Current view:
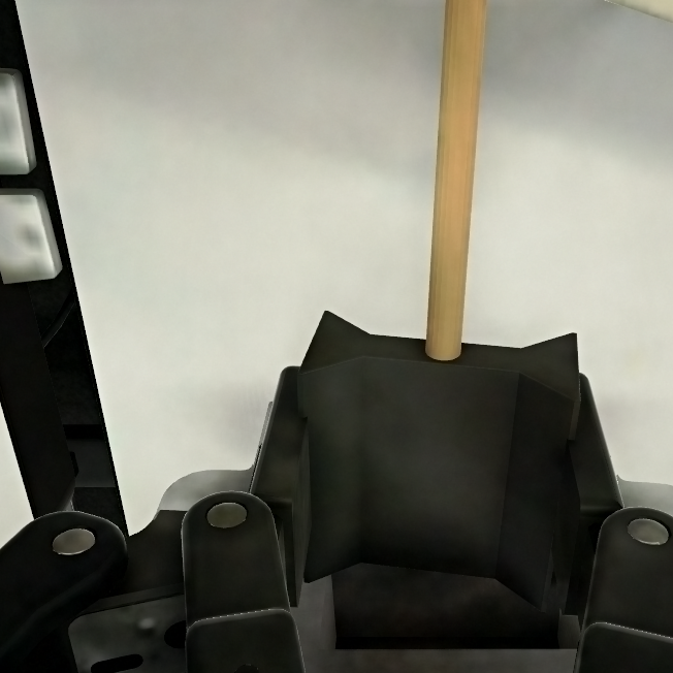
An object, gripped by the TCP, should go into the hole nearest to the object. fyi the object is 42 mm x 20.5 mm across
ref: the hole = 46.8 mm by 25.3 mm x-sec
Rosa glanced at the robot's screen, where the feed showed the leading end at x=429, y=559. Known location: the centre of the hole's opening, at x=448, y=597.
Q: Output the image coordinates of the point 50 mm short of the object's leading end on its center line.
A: x=445, y=315
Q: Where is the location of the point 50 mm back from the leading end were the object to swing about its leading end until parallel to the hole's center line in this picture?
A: x=427, y=312
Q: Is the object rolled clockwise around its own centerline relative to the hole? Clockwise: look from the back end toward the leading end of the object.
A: yes
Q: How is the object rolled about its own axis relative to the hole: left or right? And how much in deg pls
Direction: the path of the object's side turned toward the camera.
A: left, 7 degrees
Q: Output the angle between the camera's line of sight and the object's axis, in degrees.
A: 47 degrees
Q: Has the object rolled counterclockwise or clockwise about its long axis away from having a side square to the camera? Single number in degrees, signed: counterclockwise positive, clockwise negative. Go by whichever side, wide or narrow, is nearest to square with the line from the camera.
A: -3
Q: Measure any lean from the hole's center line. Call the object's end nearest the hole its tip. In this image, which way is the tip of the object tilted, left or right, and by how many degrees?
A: Left, 3 degrees
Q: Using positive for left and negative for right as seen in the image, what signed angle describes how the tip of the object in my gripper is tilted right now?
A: 3°
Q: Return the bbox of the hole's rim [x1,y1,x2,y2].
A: [318, 552, 585, 649]
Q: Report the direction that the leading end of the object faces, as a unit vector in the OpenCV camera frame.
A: [-0.02, 0.84, 0.55]
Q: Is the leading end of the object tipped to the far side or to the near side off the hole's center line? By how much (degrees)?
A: far side, 1 degree
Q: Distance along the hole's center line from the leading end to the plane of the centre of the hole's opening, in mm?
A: 9.5 mm
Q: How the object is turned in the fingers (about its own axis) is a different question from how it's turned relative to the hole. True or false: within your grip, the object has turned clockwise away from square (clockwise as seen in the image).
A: True
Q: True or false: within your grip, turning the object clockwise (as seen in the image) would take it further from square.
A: True
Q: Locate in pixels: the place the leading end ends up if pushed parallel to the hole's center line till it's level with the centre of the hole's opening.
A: x=429, y=597
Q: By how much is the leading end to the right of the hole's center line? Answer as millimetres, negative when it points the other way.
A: -3.6
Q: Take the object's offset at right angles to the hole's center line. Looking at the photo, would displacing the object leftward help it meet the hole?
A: No
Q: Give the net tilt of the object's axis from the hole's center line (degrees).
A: 3 degrees
